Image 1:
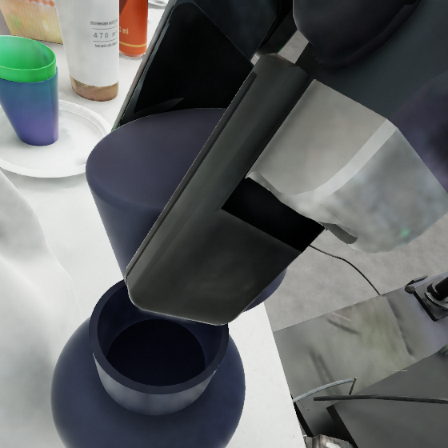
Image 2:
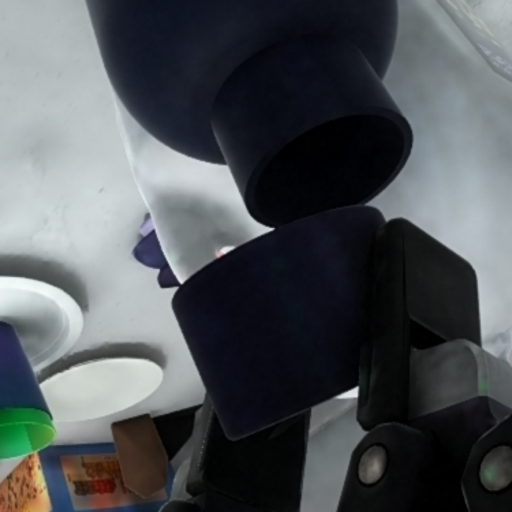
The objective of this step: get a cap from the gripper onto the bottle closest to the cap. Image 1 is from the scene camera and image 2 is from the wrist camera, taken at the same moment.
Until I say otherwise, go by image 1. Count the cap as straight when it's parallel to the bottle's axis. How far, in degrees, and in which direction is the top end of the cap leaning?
14° to the left
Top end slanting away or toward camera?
away
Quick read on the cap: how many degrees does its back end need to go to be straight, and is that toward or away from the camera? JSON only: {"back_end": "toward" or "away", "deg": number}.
{"back_end": "toward", "deg": 5}
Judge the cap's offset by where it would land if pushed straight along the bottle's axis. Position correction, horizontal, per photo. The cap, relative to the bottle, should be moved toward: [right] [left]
Left
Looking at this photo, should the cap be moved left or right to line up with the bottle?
It should be moved left.
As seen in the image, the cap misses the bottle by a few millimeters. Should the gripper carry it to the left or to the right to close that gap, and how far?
To the left, 7 mm
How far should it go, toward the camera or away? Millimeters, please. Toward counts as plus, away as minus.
+15 mm
